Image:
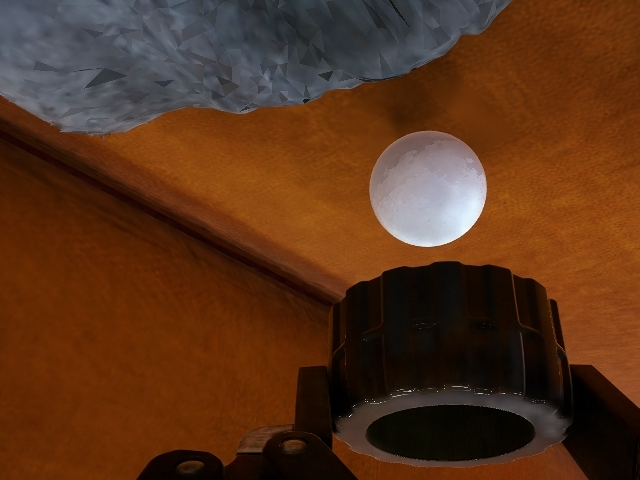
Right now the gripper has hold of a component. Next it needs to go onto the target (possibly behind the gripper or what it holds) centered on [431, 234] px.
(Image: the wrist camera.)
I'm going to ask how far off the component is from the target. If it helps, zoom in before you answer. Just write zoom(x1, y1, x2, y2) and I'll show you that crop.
zoom(290, 140, 630, 480)
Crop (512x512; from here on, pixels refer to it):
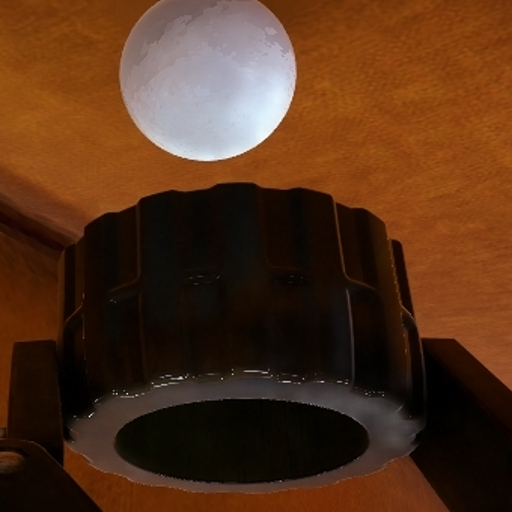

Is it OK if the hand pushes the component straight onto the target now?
No. Shift the component 2.6 mm away from the camera. Then slide it straight on.

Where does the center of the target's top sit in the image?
(212, 142)

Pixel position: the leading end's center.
(225, 273)

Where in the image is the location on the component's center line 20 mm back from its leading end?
(233, 377)

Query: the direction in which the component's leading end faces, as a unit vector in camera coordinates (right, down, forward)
[0.05, -0.81, 0.59]

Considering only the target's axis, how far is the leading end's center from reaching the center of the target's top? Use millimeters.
31.4 mm

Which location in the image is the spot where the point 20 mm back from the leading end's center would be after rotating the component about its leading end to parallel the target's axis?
(234, 377)

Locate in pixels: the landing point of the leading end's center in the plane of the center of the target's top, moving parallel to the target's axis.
(213, 135)

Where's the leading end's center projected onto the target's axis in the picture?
(224, 280)

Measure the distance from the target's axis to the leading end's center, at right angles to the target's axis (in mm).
2.6
